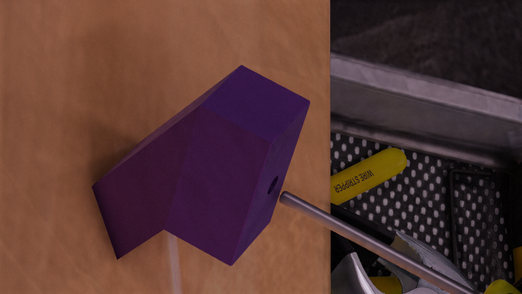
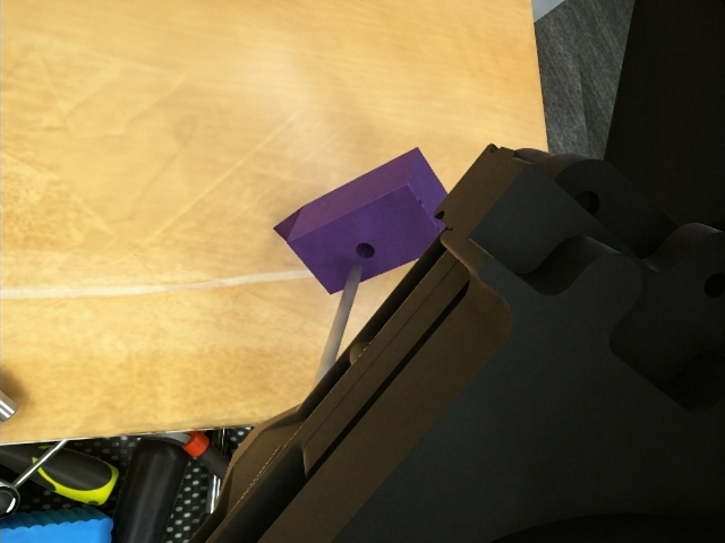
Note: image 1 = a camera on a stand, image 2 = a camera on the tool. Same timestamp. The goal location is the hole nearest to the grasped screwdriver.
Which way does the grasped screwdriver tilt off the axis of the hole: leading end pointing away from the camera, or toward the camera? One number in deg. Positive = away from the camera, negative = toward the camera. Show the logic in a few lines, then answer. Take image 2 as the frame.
If it were straight, the grasped screwdriver would be seen about 40° from end-on
It's seen about 39° from end-on
Its back end leans 40 - 39 = 1° toward the camera, so its leading end points away from the camera
Final answer: 1
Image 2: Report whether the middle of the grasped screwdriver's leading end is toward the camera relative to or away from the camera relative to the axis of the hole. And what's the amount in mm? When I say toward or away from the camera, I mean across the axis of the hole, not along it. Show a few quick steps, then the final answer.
Image 2: leading end at [357, 267], hole at [365, 250]
Image 1: leading end at [281, 195], hole at [272, 185]
Let g be the gap along the axis, d the offset away from image 2's camera, and s the offset to the right in image 2
s ≈ -0.9 mm
In image 2 it looks 7.2 mm out along the axis: 0.62 g + 0.78 d = 7.2
In image 1 it looks 4.3 mm out along the axis: 0.98 g + 0.2 d + 0.03 s = 4.3
Solving: g = 3.0 mm, d = 6.8 mm
Final answer: away, 6.8 mm
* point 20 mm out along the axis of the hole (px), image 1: [323, 212]
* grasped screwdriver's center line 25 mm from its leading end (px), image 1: [343, 228]
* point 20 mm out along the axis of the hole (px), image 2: [355, 283]
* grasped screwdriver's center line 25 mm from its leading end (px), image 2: [344, 309]
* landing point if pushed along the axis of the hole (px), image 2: [359, 262]
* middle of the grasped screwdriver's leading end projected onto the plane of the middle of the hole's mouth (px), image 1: [273, 191]
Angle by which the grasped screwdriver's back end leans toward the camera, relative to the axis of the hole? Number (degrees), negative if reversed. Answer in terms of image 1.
1
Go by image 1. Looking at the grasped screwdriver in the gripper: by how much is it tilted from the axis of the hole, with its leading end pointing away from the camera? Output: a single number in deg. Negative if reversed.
1
